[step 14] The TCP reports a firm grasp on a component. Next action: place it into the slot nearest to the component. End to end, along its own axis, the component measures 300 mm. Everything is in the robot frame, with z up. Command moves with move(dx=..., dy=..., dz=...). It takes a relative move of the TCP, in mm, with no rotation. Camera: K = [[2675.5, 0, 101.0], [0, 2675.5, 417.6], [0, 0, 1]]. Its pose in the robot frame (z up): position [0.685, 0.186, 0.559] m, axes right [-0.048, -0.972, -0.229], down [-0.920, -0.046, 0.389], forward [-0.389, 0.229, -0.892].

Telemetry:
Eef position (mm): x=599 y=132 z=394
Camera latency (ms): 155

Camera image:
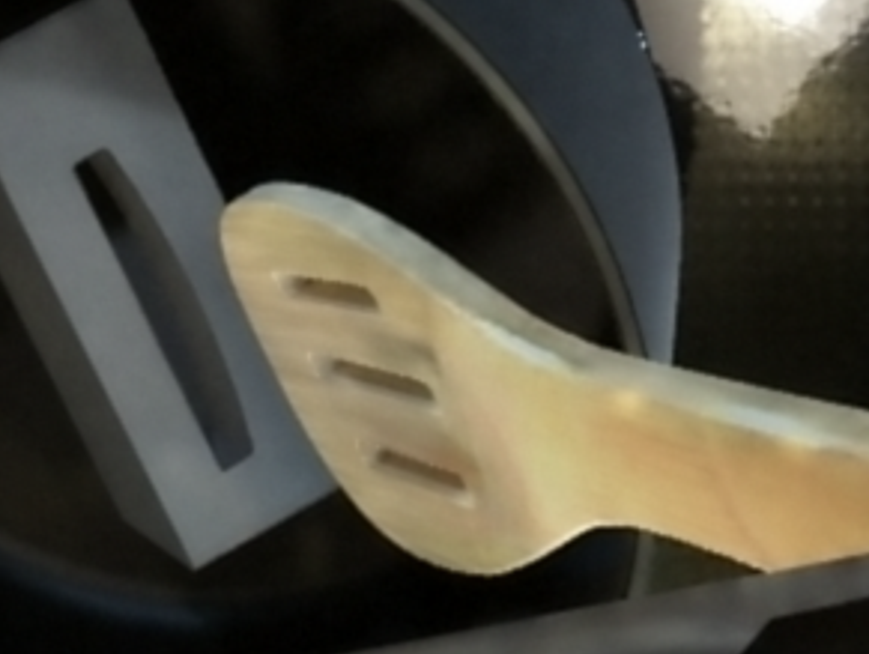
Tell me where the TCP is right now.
x=599 y=132 z=394
